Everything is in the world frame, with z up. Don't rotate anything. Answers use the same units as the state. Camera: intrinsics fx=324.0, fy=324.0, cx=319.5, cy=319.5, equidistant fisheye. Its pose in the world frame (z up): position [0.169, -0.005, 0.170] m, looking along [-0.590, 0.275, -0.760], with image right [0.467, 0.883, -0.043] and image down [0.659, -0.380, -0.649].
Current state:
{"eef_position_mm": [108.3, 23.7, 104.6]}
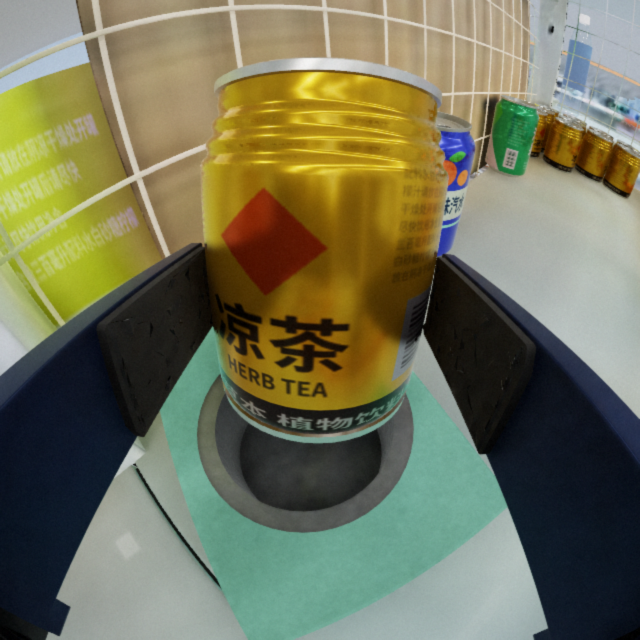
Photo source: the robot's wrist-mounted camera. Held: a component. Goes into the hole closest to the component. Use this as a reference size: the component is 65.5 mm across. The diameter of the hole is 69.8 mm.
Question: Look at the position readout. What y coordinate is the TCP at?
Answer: 23.7 mm
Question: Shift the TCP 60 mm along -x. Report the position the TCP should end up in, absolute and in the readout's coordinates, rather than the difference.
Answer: [48.3, 23.7, 104.6]
